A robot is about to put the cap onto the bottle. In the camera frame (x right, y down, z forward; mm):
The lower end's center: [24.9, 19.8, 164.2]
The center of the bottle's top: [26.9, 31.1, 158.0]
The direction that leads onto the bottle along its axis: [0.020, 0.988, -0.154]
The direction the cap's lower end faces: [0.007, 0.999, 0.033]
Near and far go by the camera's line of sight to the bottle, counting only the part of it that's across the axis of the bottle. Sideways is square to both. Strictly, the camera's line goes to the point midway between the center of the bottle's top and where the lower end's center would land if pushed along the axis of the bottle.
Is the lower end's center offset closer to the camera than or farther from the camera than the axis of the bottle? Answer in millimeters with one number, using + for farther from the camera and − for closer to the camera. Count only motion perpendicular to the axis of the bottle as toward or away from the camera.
4.1

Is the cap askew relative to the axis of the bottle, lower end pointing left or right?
left

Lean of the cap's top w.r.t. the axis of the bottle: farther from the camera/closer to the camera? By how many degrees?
10.5° closer

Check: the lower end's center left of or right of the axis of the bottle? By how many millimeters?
2.4 mm left
